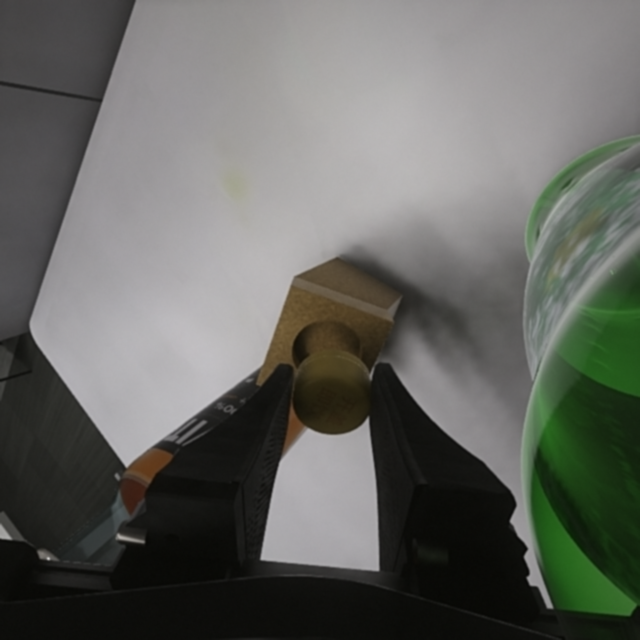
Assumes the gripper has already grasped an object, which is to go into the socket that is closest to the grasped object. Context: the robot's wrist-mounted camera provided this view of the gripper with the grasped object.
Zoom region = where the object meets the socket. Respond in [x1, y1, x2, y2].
[250, 290, 400, 440]
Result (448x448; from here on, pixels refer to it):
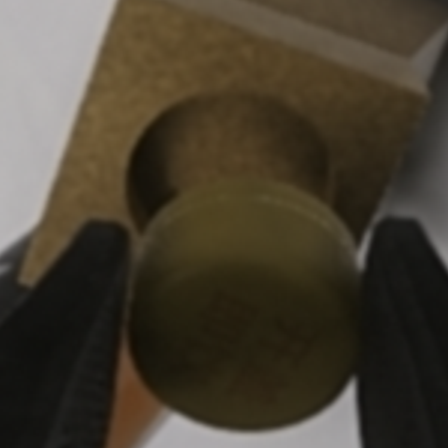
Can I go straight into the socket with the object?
Not yet. Swing the object's tail end 4° right and 9° towards the camera, pivoting on its leading end. Shift the object 2 mm left. Then slide it straight in.
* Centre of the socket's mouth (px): [229, 188]
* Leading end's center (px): [247, 270]
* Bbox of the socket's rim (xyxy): [125, 89, 334, 281]
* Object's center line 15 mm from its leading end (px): [243, 344]
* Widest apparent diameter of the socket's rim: 210 px
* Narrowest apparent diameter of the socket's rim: 191 px
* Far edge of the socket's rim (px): [233, 281]
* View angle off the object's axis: 38°
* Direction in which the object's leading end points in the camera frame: [0.07, -0.47, 0.88]
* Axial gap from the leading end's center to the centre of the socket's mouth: 28 mm
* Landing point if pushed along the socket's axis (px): [243, 189]
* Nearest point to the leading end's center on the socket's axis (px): [231, 270]
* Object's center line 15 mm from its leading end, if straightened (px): [250, 328]
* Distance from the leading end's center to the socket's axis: 2 mm
